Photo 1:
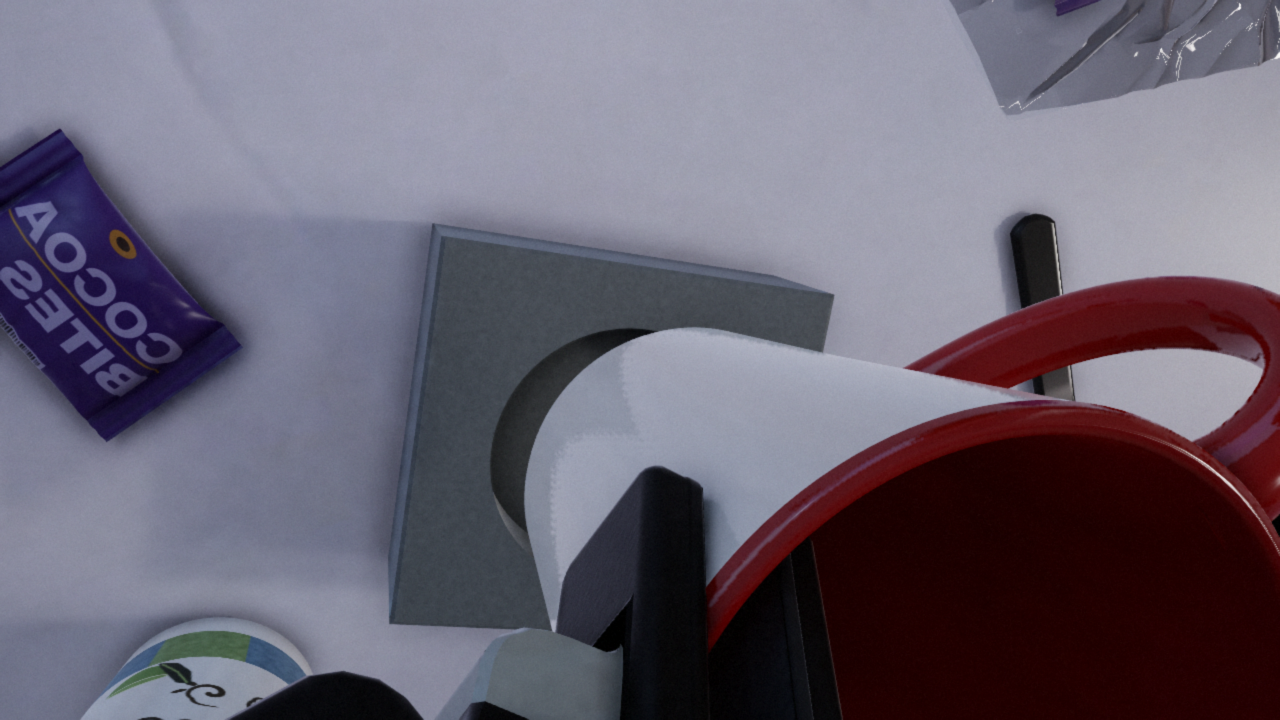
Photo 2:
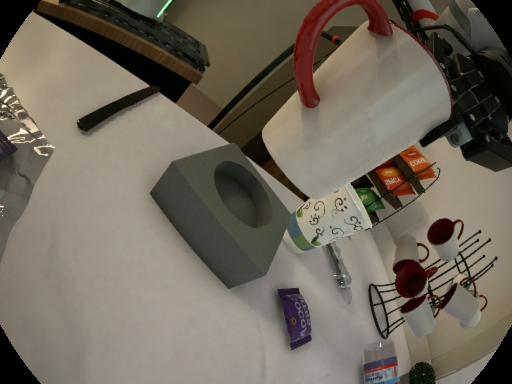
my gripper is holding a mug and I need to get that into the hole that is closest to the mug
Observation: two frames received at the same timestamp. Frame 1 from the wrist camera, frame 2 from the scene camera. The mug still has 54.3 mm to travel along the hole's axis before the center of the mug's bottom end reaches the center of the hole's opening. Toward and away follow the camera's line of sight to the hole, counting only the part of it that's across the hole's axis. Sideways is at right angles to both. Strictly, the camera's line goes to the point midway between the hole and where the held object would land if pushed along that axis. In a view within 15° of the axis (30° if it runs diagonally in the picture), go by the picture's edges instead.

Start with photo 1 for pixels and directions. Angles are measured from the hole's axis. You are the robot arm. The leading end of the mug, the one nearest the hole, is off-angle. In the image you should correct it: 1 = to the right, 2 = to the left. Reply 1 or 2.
1
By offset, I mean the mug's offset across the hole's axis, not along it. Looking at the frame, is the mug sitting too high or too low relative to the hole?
Too high
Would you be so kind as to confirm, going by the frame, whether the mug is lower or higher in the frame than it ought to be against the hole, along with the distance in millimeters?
Higher, 12.2 mm
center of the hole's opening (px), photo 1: (624, 459)
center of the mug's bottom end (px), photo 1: (678, 481)
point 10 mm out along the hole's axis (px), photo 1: (633, 471)
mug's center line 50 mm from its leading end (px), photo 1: (776, 576)
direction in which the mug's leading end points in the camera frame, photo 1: [-0.28, -0.20, 0.94]
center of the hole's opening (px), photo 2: (245, 192)
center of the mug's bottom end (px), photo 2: (293, 162)
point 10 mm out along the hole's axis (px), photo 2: (253, 186)
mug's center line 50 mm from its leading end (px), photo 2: (347, 119)
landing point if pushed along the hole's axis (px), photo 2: (242, 200)
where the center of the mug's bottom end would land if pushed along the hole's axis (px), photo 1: (619, 415)
